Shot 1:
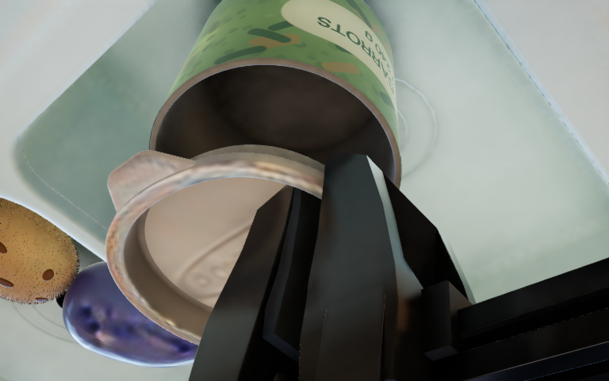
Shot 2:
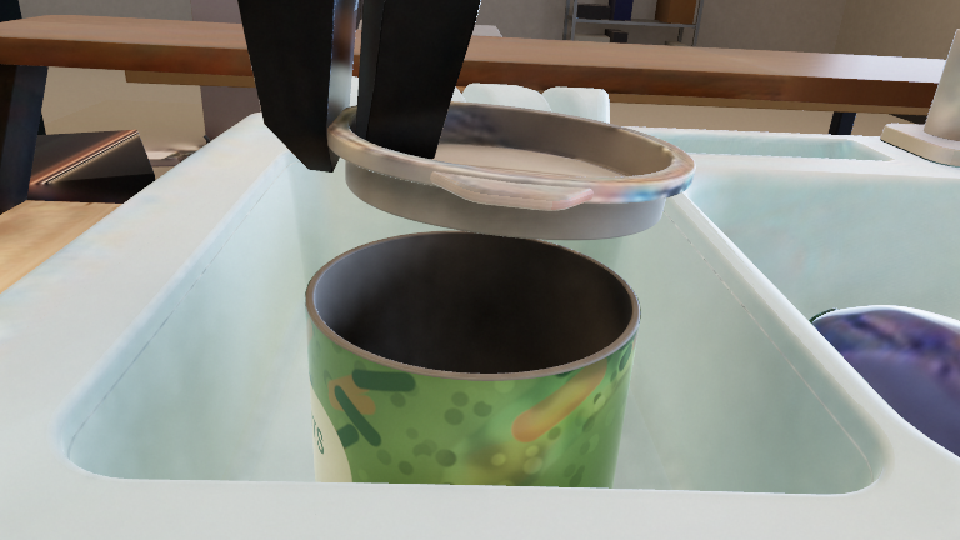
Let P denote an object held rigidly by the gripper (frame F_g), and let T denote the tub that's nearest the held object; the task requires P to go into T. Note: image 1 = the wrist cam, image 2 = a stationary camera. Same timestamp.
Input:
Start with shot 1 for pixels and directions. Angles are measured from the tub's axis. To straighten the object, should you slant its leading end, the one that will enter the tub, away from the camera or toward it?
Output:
away

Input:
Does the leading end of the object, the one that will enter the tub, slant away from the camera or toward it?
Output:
toward

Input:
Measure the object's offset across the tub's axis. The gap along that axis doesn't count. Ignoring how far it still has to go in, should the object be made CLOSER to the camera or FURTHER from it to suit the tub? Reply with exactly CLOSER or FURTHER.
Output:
CLOSER

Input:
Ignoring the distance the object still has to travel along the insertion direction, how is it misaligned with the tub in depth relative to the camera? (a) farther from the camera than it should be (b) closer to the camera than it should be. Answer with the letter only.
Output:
a

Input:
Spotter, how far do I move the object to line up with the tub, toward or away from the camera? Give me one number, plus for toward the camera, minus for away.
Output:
+5.6 mm
